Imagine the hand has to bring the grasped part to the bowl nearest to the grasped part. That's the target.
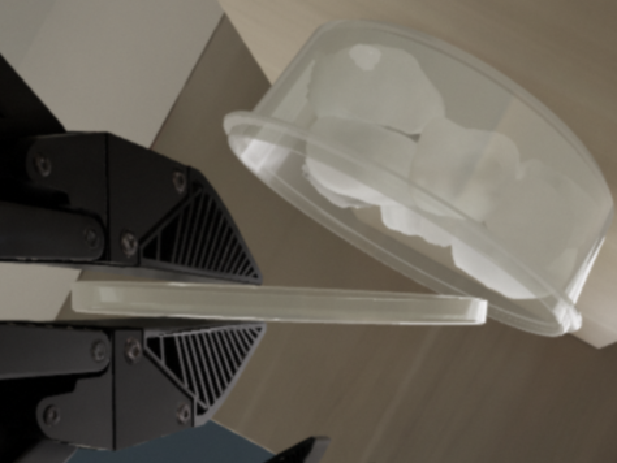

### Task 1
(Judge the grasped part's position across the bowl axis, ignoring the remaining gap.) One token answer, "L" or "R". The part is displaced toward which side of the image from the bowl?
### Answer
L
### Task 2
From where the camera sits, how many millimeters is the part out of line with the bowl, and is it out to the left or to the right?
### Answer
28.2 mm, to the left
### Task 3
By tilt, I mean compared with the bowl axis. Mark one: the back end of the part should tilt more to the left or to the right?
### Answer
left
